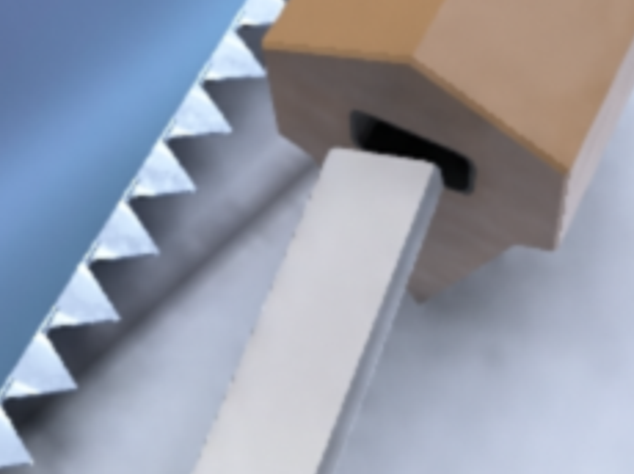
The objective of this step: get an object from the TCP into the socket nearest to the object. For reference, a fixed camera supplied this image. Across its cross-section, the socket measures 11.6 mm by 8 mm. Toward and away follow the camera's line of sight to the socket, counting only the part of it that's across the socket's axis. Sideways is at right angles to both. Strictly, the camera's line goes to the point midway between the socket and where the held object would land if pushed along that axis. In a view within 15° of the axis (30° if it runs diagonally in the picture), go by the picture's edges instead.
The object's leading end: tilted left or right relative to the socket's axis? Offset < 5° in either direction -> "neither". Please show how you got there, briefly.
Leading end at [388, 164]
20 mm back along its center line: [299, 388]
If it were straight, that would be at [271, 374]
The difference has a component of 31.8 px right
At about 12.62 px/mm, that's 31.8 / 12.62 = 2.5 mm
Its back end leans asin(2.5 / 20) = 7° that way, so its leading end points left
=> left
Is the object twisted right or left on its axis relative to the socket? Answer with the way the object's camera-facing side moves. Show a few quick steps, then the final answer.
Across its leading end, its midline runs from [336, 151] to [442, 178]
Matched to the socket, that would run from [335, 148] to [442, 180]
So it's rolled about 6° left
=> left
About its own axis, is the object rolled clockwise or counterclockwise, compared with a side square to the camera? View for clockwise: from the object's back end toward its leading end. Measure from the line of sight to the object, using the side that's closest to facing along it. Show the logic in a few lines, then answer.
Across its leading end, its midline runs from [336, 151] to [442, 178]
Square to the camera, that would run from [335, 144] to [441, 184]
So it's rolled about 17° counterclockwise
=> counterclockwise
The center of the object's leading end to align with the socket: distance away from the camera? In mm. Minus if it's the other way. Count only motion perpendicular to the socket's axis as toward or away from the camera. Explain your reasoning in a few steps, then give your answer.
Leading end at [388, 164], socket at [412, 153]
Gap along the axis ≈ 4.5 mm
Pushed straight in, it lands at [412, 122]
Its miss has a component of 27.4 px towards the camera
Scale that way ≈ 4.4 px/mm
Offset = 27.4 / 4.4 = 6.2 mm
=> 6.2
